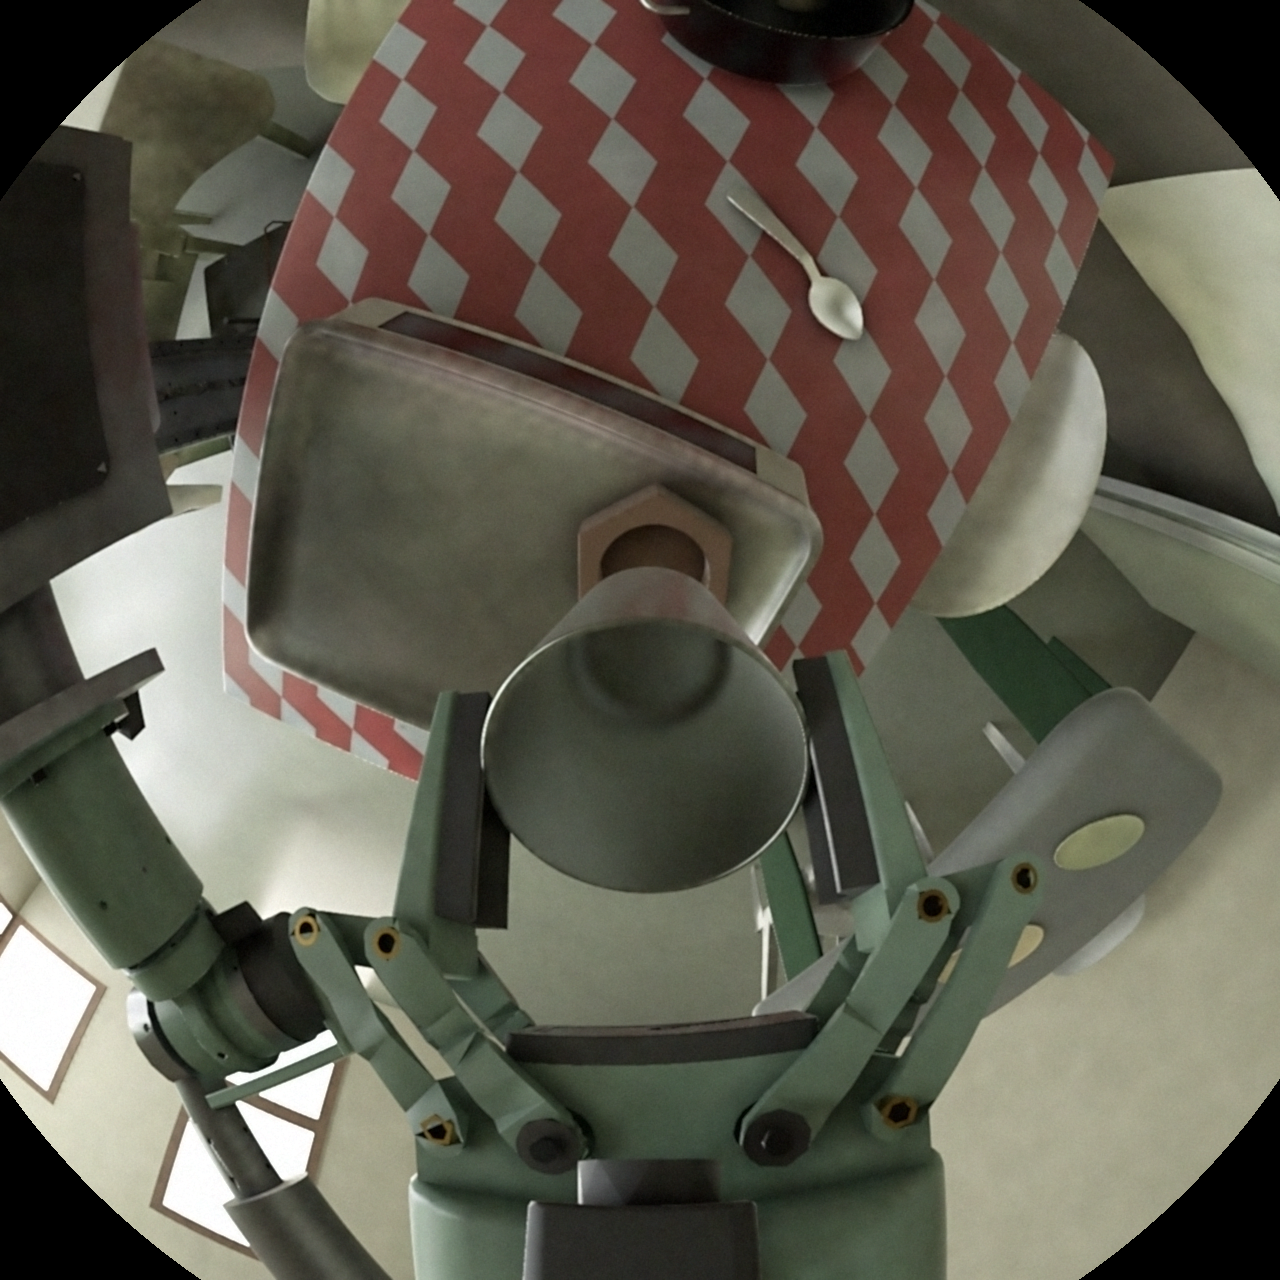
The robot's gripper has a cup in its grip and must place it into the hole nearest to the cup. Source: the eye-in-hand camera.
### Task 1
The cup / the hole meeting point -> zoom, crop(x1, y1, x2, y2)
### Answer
crop(230, 190, 960, 920)
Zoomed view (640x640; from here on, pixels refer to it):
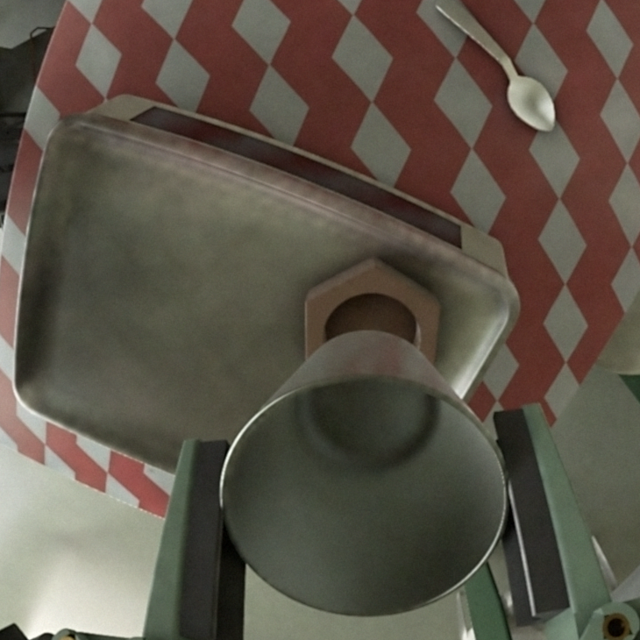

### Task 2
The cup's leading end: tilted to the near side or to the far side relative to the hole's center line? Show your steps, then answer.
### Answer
If it were straight, the cup would be seen about 29° from end-on
It's seen about 21° from end-on
Its back end leans 29 - 21 = 8° to the near side, so its leading end points to the far side
Answer: far side

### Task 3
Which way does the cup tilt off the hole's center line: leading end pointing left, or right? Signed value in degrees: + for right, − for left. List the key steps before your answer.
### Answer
Leading end at [367, 401]
50 mm back along its center line: [366, 465]
If it were straight, that would be at [370, 487]
The difference has a component of 3.2 px left
At about 3.58 px/mm, that's 3.2 / 3.58 = 0.9 mm
Its back end leans asin(0.9 / 50) = 1° that way, so its leading end points right
Answer: 1

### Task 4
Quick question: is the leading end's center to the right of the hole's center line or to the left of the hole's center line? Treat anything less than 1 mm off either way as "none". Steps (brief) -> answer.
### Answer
Leading end at [367, 401], hole at [371, 340]
Gap along the axis ≈ 112.3 mm
Pushed straight in, it lands at [364, 308]
Its miss has a component of 5.3 px left
Scale that way ≈ 1.67 px/mm
Offset = 5.3 / 1.67 = 3.2 mm
Answer: left

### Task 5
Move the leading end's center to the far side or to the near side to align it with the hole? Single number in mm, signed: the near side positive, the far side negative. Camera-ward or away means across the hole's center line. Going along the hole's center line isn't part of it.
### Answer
-20.4

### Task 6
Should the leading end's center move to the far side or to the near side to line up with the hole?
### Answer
far side
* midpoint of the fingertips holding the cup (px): [360, 419]
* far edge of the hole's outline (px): [373, 383]
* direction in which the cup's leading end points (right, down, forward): [0.03, -0.34, 0.94]
